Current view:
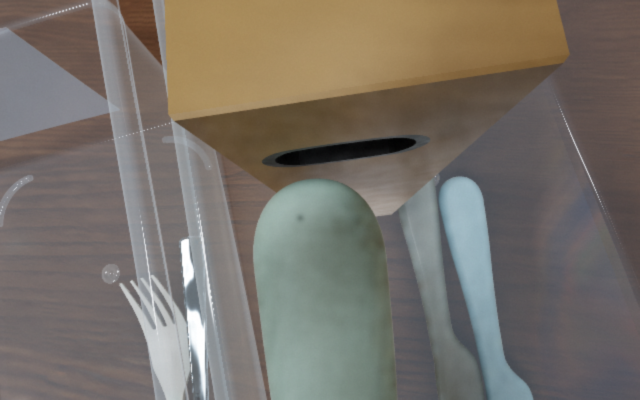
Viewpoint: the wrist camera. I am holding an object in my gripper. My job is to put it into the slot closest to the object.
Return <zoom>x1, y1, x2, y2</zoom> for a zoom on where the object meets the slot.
<zoom>120, 40, 480, 400</zoom>
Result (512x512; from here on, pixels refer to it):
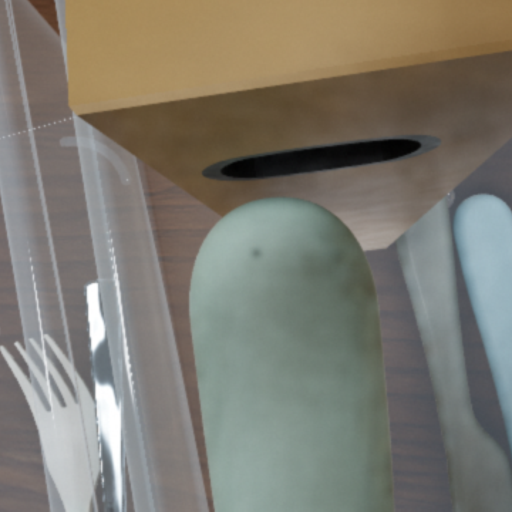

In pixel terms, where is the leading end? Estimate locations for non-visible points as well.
x=269, y=198

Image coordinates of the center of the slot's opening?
x=319, y=160

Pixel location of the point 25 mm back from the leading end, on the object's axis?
x=292, y=410

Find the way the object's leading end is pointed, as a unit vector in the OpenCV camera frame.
[-0.11, -0.98, 0.16]

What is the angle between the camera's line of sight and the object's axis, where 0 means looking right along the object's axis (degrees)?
77 deg

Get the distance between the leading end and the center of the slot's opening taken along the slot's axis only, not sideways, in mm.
3.0 mm

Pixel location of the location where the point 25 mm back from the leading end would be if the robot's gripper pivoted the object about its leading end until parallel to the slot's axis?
x=291, y=409

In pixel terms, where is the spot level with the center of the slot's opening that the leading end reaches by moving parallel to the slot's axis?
x=267, y=175

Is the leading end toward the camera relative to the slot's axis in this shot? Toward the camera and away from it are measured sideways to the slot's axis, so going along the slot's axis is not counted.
No

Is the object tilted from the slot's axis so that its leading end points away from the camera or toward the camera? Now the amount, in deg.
0 deg

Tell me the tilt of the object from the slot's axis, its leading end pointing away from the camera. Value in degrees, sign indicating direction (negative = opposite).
0

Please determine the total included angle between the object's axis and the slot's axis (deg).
1 deg
